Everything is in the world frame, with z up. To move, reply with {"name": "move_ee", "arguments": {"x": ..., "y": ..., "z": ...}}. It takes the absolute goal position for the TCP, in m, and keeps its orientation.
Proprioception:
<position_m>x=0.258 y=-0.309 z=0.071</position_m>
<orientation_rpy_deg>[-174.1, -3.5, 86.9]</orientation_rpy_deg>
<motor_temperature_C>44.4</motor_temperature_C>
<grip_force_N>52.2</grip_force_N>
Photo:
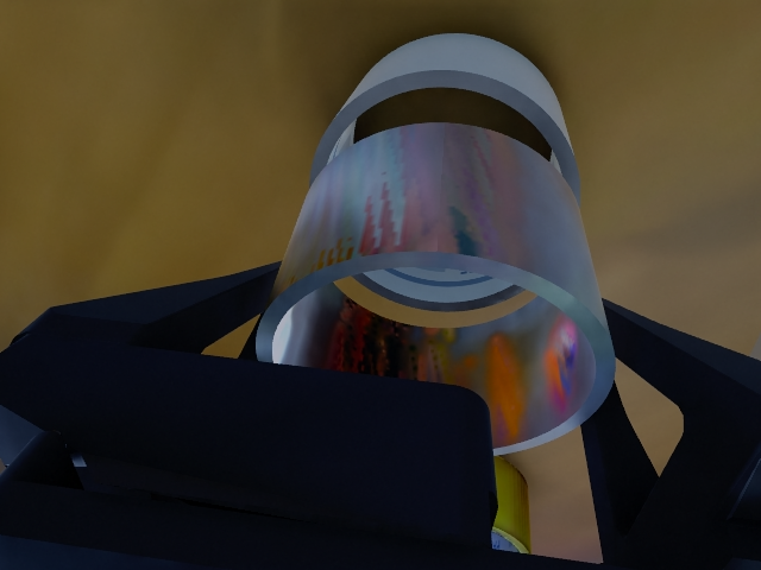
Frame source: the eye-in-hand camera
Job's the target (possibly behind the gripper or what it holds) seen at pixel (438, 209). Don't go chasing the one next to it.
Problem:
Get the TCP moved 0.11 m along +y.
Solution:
{"name": "move_ee", "arguments": {"x": 0.258, "y": -0.199, "z": 0.071}}
